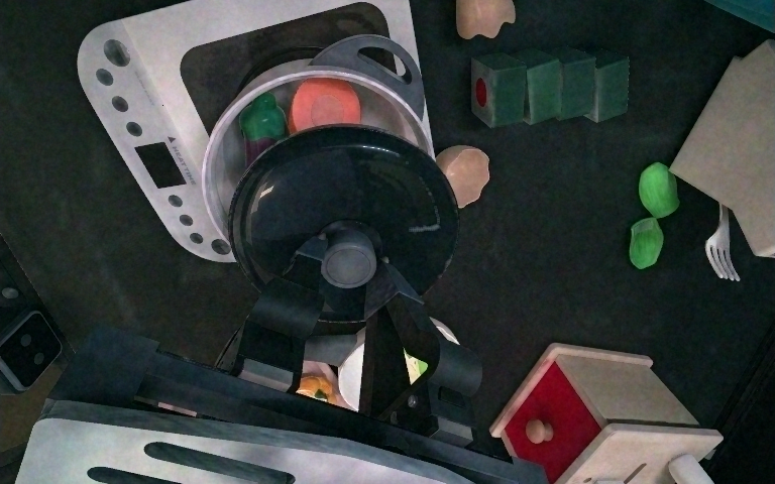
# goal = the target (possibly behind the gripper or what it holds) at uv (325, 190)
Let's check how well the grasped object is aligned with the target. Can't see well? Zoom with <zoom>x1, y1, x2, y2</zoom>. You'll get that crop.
<zoom>90, 0, 490, 400</zoom>
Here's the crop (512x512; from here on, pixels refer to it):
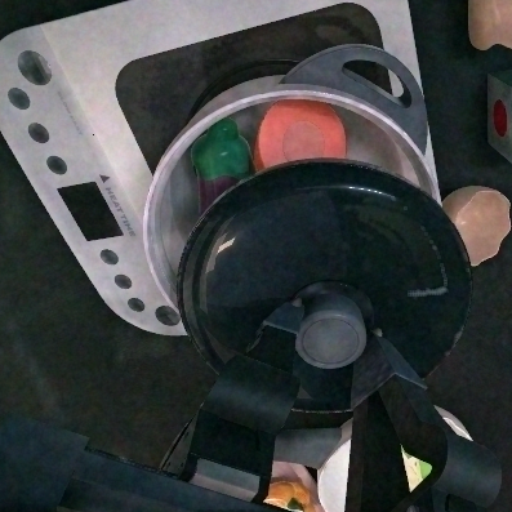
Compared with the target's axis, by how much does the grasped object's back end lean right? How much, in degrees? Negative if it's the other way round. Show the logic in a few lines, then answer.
Leading end at [328, 296]
30 mm back along its center line: [330, 341]
If it were straight, that would be at [340, 340]
The difference has a component of 10.0 px left
At about 2.81 px/mm, that's 10.0 / 2.81 = 3.6 mm
Its back end leans asin(3.6 / 30) = 7° that way, so its leading end points right
Final answer: -7
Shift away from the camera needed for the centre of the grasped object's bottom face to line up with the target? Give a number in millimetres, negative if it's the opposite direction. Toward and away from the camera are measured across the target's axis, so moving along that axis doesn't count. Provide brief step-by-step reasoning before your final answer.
Leading end at [328, 296], target at [301, 243]
Gap along the axis ≈ 9.6 mm
Pushed straight on, it lands at [325, 284]
Its miss has a component of 45.0 px away from the camera
Scale that way ≈ 2.18 px/mm
Offset = 45.0 / 2.18 = 20.6 mm
Final answer: -20.6
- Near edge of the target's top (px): [263, 91]
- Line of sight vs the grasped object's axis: 32°
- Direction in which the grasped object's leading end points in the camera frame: [-0.09, -0.56, 0.83]
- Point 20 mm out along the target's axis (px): [306, 268]
